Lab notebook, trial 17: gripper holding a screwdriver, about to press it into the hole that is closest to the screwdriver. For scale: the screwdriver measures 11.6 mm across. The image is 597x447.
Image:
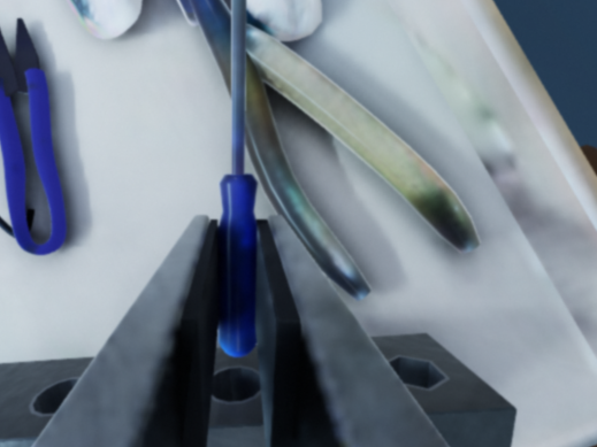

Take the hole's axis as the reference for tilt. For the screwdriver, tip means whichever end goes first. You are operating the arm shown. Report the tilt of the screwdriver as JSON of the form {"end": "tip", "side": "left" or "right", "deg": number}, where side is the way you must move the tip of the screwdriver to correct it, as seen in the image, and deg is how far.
{"end": "tip", "side": "right", "deg": 5}
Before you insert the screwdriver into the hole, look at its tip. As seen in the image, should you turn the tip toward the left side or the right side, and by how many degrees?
The right side, 5 degrees
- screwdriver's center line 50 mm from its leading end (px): [238, 174]
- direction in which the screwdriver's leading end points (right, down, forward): [0.00, 0.94, 0.33]
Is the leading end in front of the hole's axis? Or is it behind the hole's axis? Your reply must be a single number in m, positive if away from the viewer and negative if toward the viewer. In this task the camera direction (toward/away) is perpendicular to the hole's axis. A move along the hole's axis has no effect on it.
-0.001
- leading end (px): [237, 349]
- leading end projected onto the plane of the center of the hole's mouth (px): [240, 384]
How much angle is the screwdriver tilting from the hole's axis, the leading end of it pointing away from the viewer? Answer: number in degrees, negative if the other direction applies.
5
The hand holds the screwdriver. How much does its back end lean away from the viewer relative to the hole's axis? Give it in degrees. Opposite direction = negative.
-5
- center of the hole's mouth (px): [235, 383]
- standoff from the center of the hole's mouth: 0.012 m
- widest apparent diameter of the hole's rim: 55 px
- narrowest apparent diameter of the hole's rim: 33 px
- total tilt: 7 degrees
